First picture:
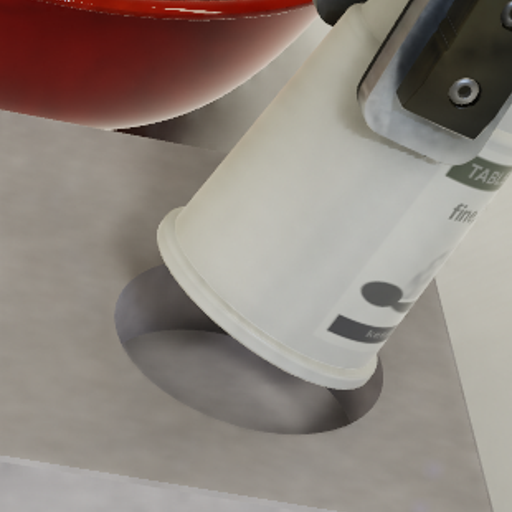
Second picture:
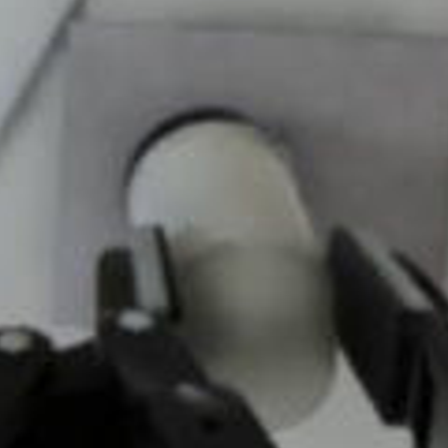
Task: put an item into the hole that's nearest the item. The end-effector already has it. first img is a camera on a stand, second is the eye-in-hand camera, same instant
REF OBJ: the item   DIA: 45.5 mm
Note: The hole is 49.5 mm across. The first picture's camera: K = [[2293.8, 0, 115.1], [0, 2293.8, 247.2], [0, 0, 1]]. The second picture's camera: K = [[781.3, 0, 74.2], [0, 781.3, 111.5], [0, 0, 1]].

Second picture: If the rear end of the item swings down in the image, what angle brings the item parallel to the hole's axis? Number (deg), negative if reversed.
-20

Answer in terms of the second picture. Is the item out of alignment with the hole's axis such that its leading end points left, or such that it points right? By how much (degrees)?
5 deg left

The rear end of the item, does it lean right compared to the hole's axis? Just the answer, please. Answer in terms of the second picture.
Yes

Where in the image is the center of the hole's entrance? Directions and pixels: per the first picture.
(249, 343)

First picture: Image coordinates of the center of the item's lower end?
(263, 302)

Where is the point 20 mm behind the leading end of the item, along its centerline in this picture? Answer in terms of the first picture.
(329, 216)

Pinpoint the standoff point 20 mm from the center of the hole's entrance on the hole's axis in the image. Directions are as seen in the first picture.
(280, 253)

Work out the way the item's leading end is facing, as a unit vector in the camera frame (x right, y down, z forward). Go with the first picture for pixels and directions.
[-0.55, 0.75, 0.36]

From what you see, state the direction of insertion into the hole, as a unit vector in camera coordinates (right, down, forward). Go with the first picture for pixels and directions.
[-0.24, 0.80, 0.55]

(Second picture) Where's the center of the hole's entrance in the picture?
(211, 196)

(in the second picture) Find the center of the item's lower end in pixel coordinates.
(212, 199)

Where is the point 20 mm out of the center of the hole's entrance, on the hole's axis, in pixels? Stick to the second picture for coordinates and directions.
(215, 206)

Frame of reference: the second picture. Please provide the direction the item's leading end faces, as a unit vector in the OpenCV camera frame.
[0.02, -0.37, 0.93]

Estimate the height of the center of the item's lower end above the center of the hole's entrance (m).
0.009

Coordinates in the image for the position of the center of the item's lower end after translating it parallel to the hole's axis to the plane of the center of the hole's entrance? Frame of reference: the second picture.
(210, 195)

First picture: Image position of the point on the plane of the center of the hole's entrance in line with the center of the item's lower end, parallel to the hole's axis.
(248, 344)

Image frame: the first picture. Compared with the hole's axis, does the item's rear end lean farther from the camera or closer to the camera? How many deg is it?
12 deg farther

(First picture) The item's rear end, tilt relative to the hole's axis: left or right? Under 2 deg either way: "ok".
Right
